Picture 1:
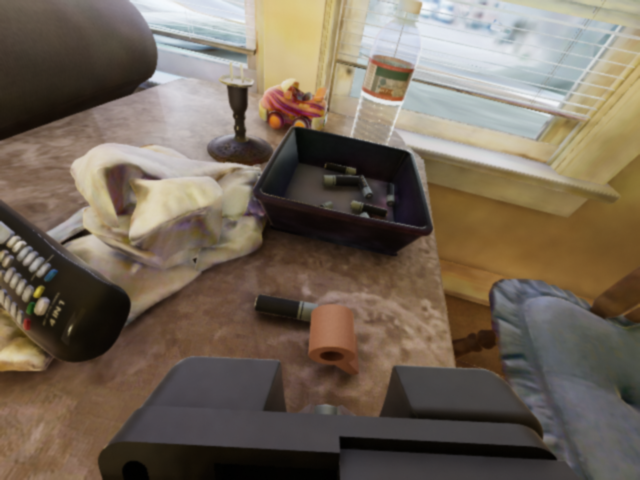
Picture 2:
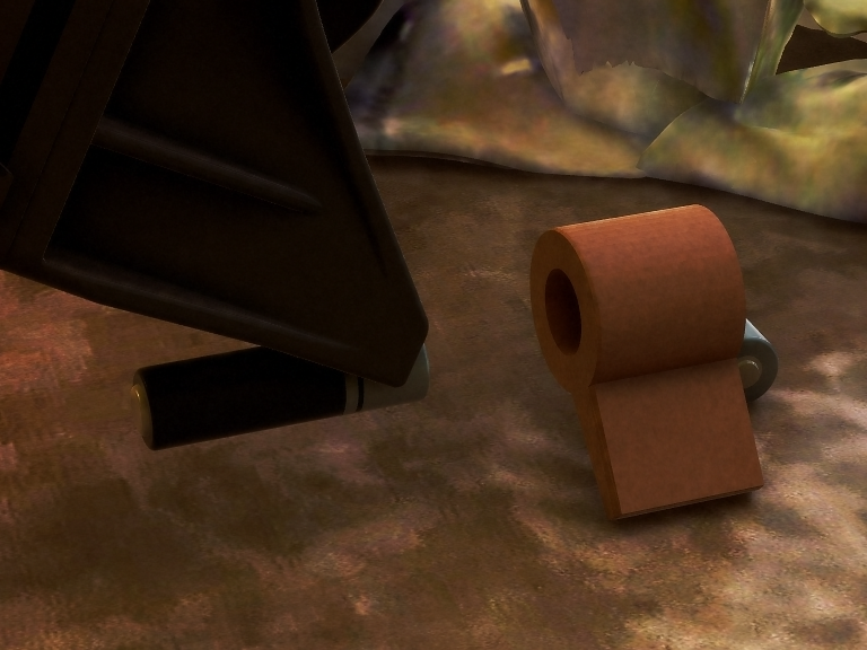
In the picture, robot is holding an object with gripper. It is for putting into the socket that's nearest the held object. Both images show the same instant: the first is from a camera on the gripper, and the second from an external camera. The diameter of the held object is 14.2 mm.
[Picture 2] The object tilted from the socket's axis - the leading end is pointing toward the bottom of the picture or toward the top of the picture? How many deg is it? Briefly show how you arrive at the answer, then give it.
Leading end at (422, 358)
50 mm back along its center line: (140, 411)
If it were straight, that would be at (140, 409)
The difference has a component of 2.0 px toward the bottom of the picture
At about 6.04 px/mm, that's 2.0 / 6.04 = 0.3 mm
Its tail end leans asin(0.3 / 50) = 0° that way
Answer: 0 deg
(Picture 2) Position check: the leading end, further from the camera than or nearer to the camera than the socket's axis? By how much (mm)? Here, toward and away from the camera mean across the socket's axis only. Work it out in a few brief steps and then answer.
Picture 2: leading end at (422, 358), socket at (562, 312)
Picture 1: leading end at (326, 405), socket at (331, 356)
Let g be the gap along the axis, d the offset away from picture 2's camera, and s the offset downward in picture 2
s ≈ 3.6 mm
In picture 2 it looks 25.1 mm out along the axis: 0.93 g + 0.37 d = 25.1
In picture 1 it looks -2.9 mm across the axis (right is positive): -0.95 d + 0.31 s = -2.9
Solving: g = 25.3 mm, d = 4.2 mm
Answer: further, 4.2 mm
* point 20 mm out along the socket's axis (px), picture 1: (331, 392)
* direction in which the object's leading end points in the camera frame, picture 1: [0.06, -0.71, 0.70]
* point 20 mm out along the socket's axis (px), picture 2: (455, 331)
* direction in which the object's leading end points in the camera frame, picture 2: [0.93, -0.17, 0.31]
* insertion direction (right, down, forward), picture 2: [0.93, -0.16, 0.33]
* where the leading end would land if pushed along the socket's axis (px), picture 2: (557, 334)
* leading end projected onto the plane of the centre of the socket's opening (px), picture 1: (327, 359)
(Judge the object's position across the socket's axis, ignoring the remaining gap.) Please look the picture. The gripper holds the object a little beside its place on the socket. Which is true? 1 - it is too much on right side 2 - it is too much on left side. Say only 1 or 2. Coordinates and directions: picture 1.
2
